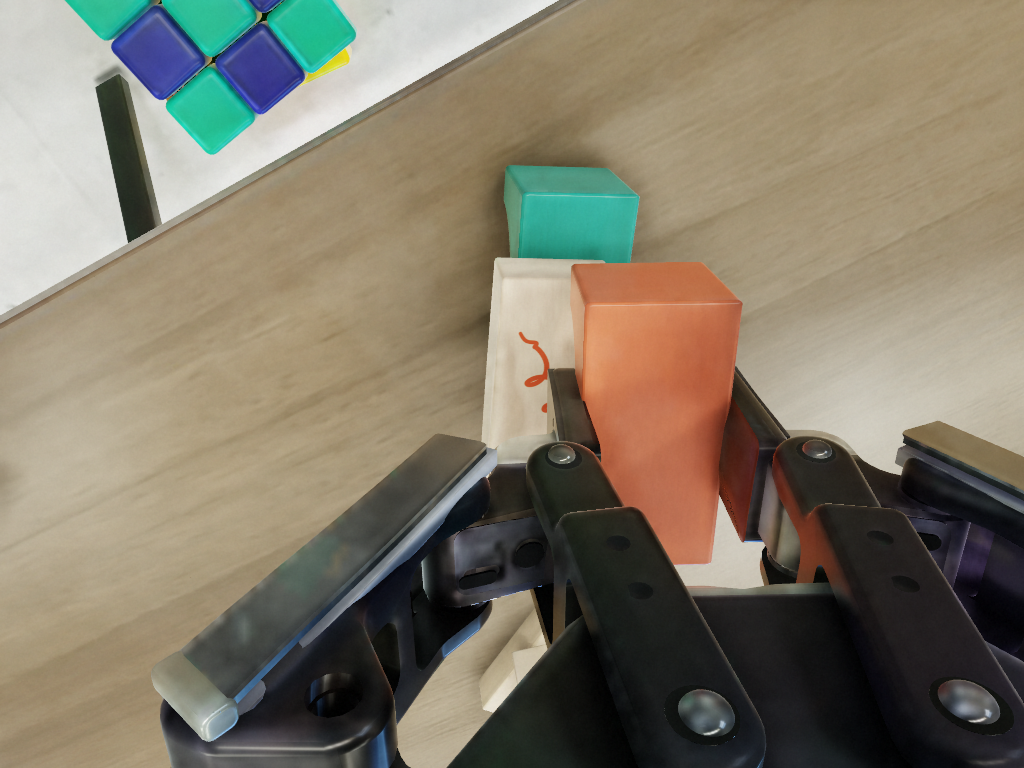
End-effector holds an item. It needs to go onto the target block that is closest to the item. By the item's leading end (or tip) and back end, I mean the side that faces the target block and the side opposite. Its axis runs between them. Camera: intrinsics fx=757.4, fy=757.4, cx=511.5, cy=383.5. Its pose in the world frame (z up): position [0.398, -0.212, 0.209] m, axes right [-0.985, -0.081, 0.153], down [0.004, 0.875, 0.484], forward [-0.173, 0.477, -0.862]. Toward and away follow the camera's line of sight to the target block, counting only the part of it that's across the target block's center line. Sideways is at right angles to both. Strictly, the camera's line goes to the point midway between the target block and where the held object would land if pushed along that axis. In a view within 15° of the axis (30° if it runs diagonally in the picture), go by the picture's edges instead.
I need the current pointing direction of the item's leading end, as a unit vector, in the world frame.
[-0.14, 0.09, -0.99]
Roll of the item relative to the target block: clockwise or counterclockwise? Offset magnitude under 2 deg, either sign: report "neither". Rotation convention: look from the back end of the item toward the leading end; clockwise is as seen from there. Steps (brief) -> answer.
Across its leading end, its midline runs from (567, 386) to (692, 384)
Matched to the target block, that would run from (567, 382) to (691, 389)
So it's rolled about 4° counterclockwise
So: counterclockwise
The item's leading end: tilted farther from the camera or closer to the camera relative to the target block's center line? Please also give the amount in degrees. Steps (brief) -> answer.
If it were straight, the item would be seen about 34° from end-on
It's seen about 26° from end-on
Its back end leans 34 - 26 = 8° closer to the camera, so its leading end points farther from the camera
So: farther, 8 deg
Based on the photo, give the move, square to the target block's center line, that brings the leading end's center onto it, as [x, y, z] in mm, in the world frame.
[16.2, 8.6, 0.0]
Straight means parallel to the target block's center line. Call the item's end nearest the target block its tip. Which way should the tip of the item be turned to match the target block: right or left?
Left
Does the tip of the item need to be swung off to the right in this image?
No.
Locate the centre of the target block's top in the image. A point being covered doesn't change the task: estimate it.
(549, 391)
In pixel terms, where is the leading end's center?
(629, 385)
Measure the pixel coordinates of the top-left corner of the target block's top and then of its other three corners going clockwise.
(501, 277), (622, 279), (589, 486), (484, 489)
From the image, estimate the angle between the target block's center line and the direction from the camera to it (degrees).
32 deg
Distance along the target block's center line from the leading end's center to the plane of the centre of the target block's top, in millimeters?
12.9 mm
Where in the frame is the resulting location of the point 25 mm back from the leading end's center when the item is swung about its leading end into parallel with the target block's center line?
(664, 443)
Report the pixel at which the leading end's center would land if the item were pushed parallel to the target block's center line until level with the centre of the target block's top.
(615, 360)
